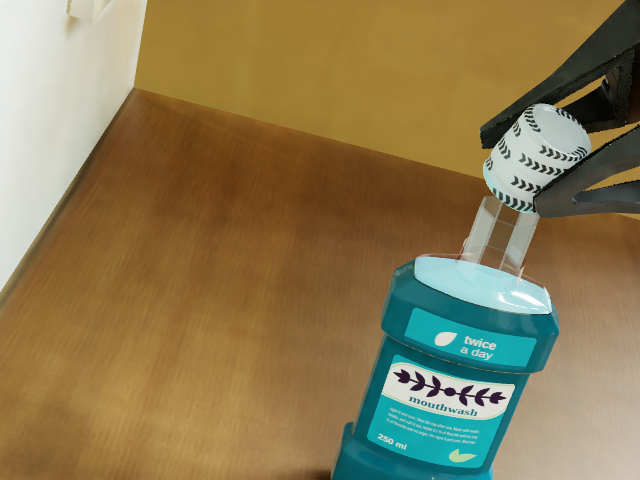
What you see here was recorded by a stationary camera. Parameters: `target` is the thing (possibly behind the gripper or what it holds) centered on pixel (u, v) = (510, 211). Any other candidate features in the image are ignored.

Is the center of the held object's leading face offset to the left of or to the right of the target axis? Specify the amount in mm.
Left, 2 mm
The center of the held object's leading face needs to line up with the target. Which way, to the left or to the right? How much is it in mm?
Right, 2 mm
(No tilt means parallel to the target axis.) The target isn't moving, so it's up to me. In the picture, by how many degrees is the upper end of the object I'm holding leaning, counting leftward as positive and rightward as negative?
-14.7°
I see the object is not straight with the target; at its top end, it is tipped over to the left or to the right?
It is tipped to the right.
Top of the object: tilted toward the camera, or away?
Toward
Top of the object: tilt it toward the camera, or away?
Away
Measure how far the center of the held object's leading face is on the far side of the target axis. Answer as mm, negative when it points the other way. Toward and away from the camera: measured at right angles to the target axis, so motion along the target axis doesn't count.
3
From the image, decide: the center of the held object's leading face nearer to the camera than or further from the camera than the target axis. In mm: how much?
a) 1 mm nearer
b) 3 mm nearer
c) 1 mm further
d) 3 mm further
d
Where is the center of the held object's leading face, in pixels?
(515,185)
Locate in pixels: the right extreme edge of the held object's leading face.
(548,205)
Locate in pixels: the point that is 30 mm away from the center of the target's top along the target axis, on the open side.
(533,148)
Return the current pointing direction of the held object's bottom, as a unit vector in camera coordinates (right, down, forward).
[-0.40, 0.61, 0.68]
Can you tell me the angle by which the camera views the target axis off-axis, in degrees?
64.0°
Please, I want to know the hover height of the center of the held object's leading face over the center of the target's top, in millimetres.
11 mm
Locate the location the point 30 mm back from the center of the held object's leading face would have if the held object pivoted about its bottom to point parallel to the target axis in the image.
(539,121)
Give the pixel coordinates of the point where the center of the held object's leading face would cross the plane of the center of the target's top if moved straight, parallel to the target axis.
(507,206)
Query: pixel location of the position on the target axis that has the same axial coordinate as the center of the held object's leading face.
(518,189)
